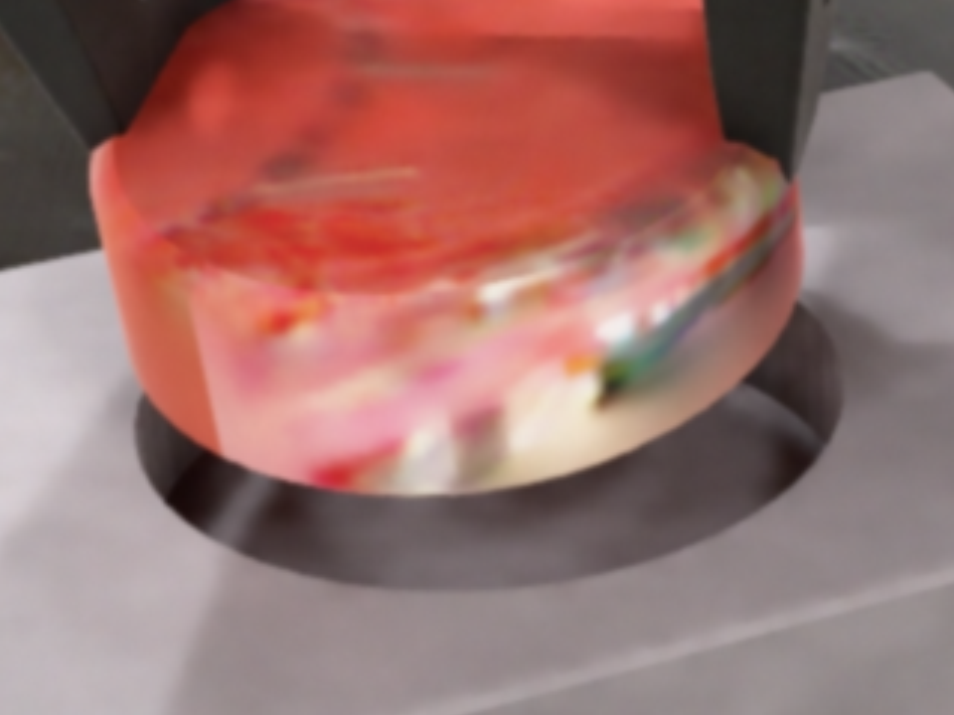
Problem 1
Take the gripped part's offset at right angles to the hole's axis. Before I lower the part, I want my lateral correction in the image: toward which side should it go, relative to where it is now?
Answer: The right.
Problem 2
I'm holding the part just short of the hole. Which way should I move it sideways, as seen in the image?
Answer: Right.
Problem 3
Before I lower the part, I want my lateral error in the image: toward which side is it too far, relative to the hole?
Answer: The left.
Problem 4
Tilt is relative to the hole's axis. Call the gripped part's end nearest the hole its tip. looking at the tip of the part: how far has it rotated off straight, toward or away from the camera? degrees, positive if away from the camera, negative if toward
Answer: +7°
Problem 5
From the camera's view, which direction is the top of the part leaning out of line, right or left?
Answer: Left
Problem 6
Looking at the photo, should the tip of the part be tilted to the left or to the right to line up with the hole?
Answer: To the left.
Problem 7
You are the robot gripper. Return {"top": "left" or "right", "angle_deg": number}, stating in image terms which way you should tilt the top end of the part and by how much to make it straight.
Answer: {"top": "right", "angle_deg": 3}
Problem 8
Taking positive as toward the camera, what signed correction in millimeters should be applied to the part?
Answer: +4 mm
